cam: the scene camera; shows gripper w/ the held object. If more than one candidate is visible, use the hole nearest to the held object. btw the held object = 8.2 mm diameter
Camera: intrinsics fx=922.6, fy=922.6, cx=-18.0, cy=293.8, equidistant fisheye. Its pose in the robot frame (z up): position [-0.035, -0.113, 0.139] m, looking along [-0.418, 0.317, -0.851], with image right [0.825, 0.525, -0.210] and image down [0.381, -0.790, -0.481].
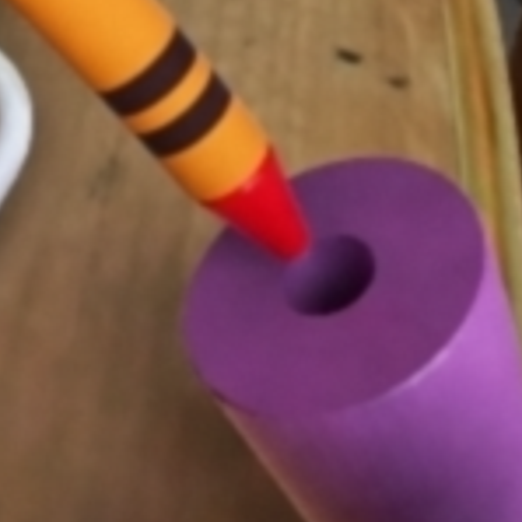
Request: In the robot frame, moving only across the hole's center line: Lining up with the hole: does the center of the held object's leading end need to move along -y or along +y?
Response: -y
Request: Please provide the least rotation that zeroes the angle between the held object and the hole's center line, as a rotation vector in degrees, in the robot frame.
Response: [-1, 10, -1]
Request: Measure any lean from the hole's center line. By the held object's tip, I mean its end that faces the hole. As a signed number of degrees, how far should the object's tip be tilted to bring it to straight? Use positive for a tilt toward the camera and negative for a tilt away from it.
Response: -6°
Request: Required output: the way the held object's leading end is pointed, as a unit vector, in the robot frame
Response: [0.61, 0.02, -0.79]
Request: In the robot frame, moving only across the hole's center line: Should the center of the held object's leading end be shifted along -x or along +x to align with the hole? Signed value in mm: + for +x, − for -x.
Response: +2.3
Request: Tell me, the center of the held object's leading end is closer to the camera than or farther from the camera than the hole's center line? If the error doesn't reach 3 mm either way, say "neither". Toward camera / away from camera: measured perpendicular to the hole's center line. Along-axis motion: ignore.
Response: neither
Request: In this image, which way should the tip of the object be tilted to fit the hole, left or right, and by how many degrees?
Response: Left, 8 degrees
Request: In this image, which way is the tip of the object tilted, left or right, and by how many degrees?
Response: Right, 8 degrees
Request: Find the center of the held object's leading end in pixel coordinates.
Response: [296, 248]
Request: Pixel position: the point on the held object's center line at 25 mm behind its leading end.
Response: [121, 41]
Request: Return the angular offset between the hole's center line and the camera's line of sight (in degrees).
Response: 45°
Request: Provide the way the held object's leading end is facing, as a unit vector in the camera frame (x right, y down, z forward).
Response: [0.68, 0.60, 0.42]
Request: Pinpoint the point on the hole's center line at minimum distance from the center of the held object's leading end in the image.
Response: [318, 257]
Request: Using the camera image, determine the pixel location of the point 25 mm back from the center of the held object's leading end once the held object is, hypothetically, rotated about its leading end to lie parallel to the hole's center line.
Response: [164, 29]
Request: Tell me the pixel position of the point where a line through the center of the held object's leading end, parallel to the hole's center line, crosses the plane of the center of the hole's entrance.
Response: [305, 265]
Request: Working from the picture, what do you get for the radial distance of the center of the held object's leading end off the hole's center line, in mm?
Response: 2.7 mm
